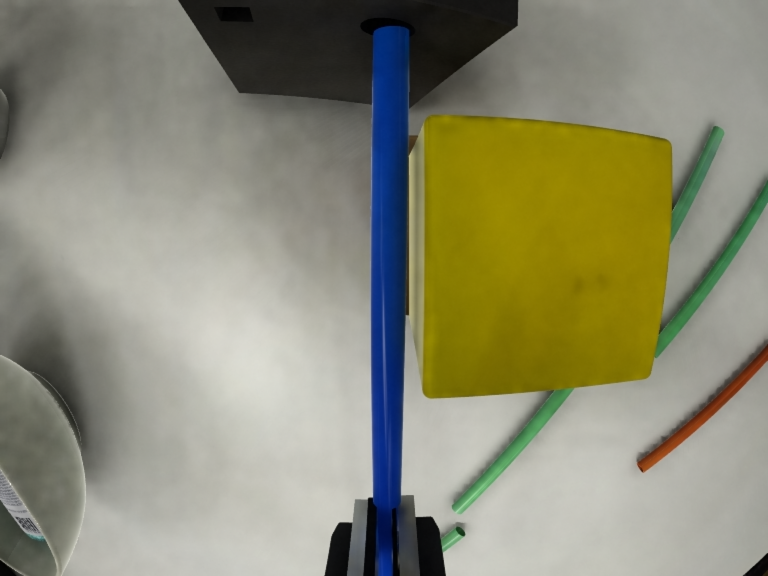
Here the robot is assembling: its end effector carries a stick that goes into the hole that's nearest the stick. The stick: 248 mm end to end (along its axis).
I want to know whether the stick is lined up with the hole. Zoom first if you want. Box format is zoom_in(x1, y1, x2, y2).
zoom_in(310, 0, 470, 160)
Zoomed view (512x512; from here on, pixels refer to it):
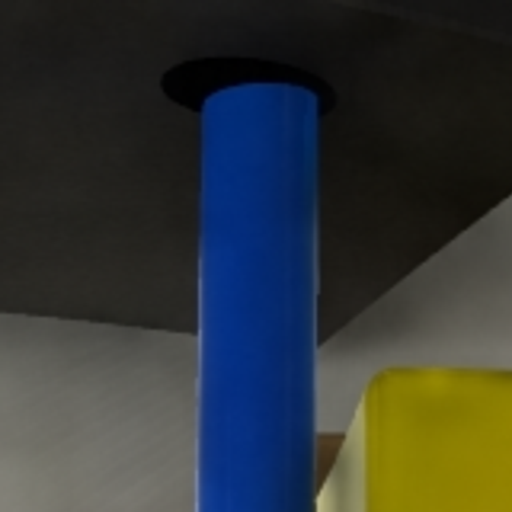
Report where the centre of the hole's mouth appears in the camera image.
(248, 91)
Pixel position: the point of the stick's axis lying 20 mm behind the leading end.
(261, 360)
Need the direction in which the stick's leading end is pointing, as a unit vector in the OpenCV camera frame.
[0.00, -0.97, -0.23]
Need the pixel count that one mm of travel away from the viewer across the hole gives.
5.6
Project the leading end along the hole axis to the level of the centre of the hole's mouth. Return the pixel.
(261, 93)
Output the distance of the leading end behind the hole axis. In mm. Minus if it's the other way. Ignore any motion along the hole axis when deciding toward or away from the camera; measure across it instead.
0.0
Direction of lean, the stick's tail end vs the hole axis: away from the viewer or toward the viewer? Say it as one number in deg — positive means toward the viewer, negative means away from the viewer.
-1.0
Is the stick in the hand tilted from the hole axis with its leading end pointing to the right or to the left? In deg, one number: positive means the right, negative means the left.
-6.3
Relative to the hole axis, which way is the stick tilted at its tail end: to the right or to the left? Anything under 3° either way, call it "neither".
Right
